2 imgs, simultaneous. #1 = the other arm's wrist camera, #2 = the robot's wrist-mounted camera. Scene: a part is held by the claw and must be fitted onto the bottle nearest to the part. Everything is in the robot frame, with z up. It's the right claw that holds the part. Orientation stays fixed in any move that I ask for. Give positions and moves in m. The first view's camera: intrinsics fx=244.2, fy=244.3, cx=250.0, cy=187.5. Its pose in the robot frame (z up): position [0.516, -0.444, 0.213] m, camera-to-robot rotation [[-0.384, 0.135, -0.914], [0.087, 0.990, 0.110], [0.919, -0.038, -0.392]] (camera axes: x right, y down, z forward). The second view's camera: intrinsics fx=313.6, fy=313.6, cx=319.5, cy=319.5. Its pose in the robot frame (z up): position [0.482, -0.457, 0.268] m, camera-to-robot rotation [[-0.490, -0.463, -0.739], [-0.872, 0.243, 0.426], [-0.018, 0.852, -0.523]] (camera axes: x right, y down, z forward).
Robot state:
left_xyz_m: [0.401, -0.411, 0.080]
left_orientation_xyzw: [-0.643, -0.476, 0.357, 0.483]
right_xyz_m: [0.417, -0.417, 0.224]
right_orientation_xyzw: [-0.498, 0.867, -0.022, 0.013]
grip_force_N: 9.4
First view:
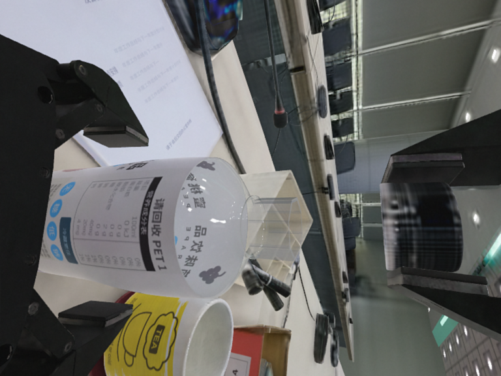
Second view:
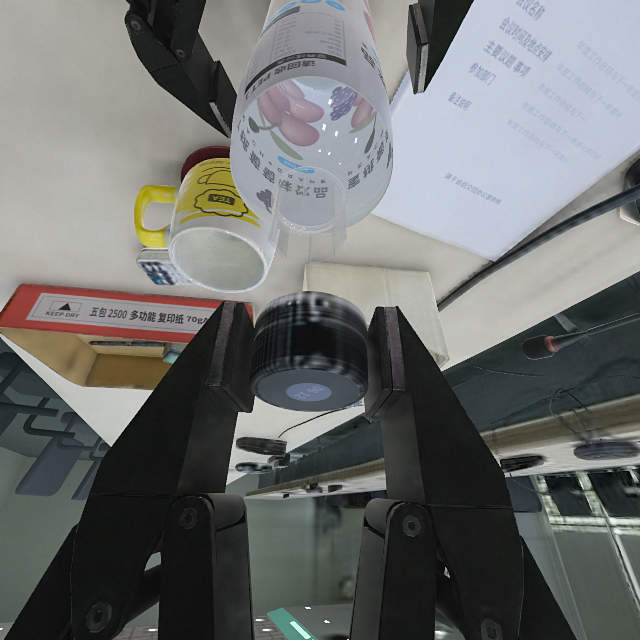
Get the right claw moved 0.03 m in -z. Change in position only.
[0.000, 0.000, -0.030]

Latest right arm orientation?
[-0.498, 0.867, -0.022, 0.013]
